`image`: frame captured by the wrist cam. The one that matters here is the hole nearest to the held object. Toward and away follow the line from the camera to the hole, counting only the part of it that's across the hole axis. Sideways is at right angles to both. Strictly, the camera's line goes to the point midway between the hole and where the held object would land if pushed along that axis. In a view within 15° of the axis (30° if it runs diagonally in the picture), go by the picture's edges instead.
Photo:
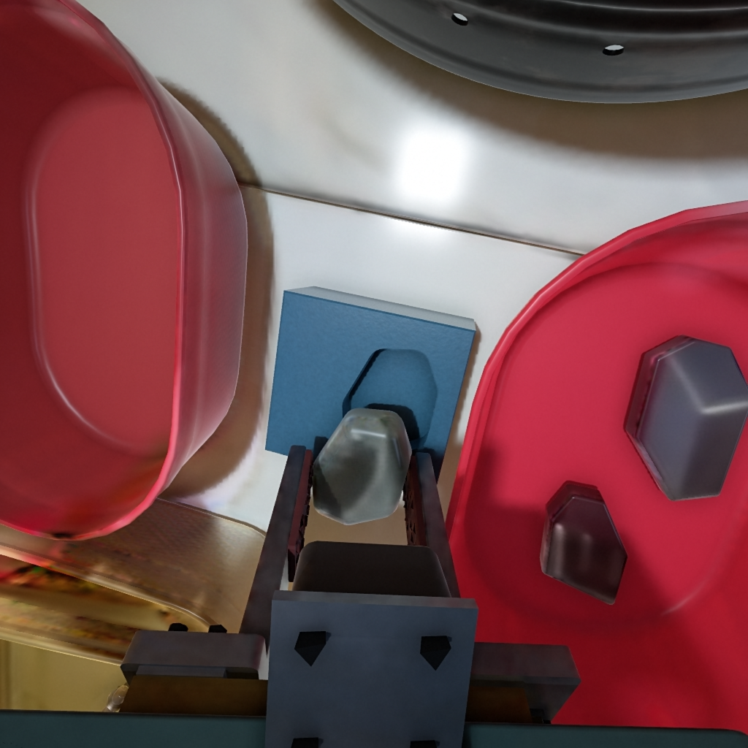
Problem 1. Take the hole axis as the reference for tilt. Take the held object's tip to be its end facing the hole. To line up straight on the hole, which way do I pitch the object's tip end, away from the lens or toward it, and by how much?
Away from the lens, 4°
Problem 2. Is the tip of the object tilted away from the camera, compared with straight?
No
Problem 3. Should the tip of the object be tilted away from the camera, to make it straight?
Yes
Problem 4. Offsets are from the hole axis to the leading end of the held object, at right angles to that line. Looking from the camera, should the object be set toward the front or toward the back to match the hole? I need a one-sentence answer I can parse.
It should be set toward the front.
